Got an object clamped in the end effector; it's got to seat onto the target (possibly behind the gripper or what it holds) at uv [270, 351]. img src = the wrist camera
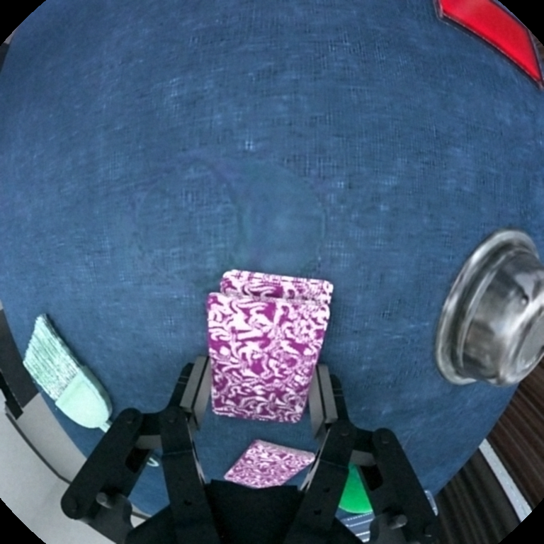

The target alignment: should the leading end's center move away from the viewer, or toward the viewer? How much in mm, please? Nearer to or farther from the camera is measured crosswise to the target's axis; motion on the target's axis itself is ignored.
toward, 4 mm
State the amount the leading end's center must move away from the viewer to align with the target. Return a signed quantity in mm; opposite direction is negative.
-4
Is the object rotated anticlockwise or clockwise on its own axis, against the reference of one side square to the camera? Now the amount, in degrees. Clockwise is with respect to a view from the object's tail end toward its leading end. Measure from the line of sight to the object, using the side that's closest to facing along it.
anticlockwise, 1.3°
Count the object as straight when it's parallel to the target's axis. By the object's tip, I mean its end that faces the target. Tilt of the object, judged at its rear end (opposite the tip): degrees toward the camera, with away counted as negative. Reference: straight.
-1.8°
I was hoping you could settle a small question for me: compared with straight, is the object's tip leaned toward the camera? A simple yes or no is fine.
Yes
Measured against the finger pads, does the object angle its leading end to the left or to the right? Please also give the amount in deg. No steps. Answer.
right, 1.2°
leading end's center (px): (261,367)
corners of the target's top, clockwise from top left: (224,274), (331,284), (305,404), (224,397)
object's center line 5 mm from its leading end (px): (260,372)
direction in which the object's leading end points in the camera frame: [0.03, -0.31, 0.95]
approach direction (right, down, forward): [0.04, -0.28, 0.96]
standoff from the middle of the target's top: 11 mm
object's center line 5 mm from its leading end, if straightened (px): (260,372)
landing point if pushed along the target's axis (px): (262,355)
